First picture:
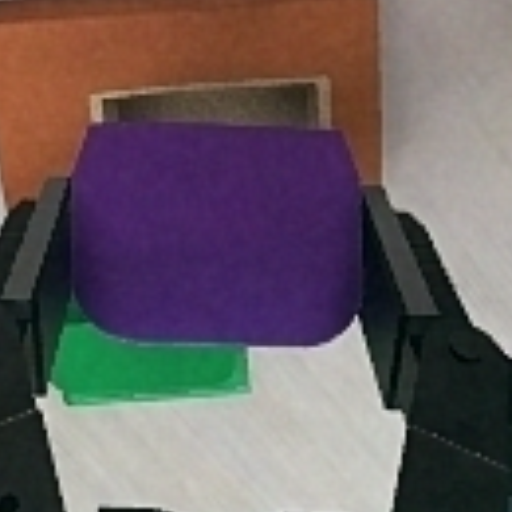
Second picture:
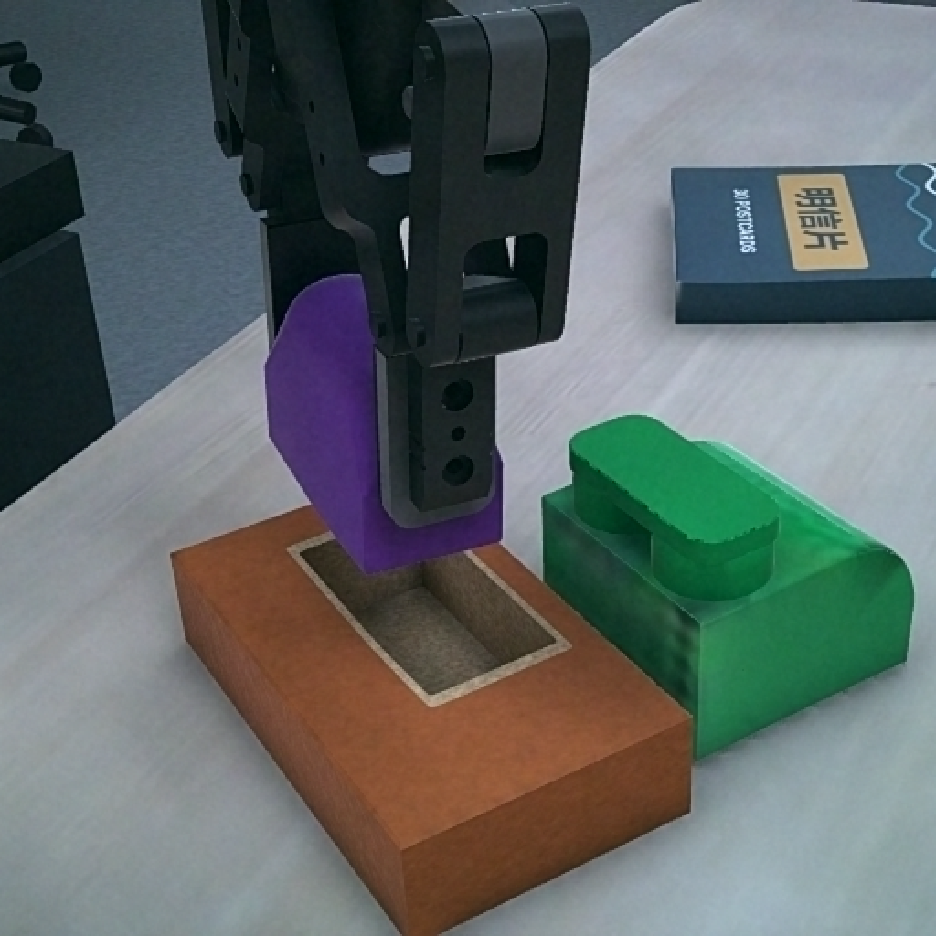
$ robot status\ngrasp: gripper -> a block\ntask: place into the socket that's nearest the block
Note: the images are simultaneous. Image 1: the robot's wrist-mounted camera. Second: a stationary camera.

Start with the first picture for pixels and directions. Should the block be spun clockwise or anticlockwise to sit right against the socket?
anticlockwise

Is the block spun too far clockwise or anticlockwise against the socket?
clockwise

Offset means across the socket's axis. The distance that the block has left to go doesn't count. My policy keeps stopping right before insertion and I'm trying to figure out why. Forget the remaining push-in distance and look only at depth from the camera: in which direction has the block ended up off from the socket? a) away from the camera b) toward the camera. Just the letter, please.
b

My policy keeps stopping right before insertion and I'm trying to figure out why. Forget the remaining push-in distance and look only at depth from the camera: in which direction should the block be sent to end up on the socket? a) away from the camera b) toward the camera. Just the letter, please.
a

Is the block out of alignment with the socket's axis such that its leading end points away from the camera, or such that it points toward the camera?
toward

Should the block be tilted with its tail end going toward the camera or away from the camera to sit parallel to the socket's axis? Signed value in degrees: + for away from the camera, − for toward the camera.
-4

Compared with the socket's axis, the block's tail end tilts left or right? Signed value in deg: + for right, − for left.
0

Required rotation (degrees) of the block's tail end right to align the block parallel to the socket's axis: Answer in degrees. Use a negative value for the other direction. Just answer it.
0
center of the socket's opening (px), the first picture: (212, 139)
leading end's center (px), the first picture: (213, 175)
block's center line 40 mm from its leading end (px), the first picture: (216, 307)
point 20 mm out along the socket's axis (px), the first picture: (214, 177)
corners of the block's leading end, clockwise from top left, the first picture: (88, 117), (344, 126), (332, 230), (92, 221)
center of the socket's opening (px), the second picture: (421, 595)
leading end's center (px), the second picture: (377, 489)
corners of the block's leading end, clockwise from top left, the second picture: (265, 438), (391, 413), (503, 546), (361, 580)
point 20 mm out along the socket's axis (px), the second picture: (415, 522)
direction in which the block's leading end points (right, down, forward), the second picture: [-0.01, 0.86, 0.51]
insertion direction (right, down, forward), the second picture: [0.05, 0.85, 0.53]
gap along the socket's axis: 32 mm
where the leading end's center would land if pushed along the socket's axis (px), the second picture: (389, 606)
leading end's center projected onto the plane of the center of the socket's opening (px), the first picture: (211, 114)

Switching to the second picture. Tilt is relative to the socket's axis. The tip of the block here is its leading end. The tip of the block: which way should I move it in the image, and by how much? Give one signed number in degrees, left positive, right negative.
-4°

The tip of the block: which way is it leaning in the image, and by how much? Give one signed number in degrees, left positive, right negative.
4°

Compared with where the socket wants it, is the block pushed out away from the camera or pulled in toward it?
Pulled in

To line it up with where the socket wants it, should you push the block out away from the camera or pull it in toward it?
Push out
